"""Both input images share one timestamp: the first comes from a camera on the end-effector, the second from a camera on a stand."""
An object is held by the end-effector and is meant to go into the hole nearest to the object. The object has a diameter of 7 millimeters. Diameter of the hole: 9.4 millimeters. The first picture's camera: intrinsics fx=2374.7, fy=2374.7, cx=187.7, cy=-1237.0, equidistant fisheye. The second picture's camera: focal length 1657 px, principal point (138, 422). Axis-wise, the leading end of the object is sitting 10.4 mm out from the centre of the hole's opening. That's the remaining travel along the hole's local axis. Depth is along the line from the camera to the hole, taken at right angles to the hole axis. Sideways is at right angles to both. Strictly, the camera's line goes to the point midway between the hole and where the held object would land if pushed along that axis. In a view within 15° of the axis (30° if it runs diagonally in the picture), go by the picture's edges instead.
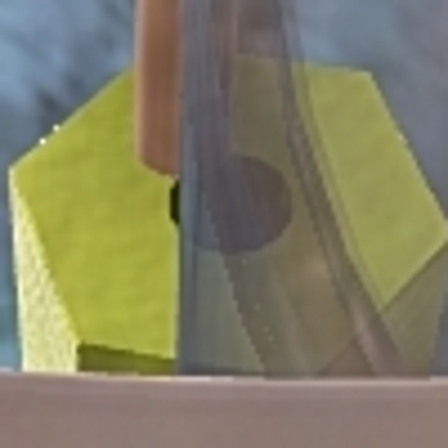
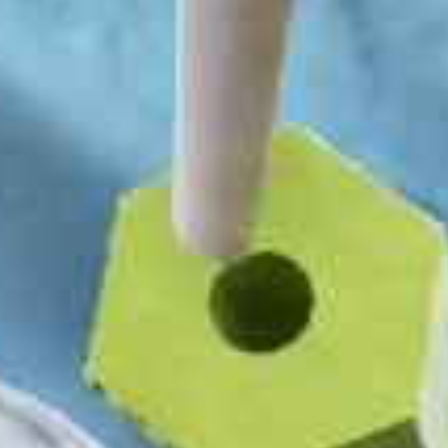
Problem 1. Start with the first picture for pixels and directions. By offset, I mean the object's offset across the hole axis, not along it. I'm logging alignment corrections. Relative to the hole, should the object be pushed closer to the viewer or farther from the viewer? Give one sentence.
It should be pushed farther from the viewer.
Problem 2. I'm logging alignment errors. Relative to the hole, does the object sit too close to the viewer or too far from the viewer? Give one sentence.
It sits too close to the viewer.
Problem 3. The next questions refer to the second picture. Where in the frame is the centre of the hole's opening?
(260, 302)
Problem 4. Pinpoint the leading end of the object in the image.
(216, 223)
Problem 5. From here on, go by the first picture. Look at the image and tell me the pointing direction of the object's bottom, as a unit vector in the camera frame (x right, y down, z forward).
[-0.02, 0.98, 0.19]
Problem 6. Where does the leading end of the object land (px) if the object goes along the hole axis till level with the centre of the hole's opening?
(180, 223)
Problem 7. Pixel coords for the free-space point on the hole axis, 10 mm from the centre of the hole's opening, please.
(235, 134)
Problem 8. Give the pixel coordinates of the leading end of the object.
(182, 151)
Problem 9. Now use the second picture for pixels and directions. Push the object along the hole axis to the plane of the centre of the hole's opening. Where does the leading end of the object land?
(239, 262)
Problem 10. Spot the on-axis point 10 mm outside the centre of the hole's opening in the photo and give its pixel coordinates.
(240, 267)
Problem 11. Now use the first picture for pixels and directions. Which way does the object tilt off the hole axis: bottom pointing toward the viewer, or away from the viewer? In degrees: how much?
Toward, 12°
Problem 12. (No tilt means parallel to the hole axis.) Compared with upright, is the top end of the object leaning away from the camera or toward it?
away
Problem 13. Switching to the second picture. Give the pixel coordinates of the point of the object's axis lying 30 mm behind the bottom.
(230, 68)
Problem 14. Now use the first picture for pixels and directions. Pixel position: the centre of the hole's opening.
(231, 203)
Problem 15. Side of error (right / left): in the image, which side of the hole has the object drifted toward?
Left
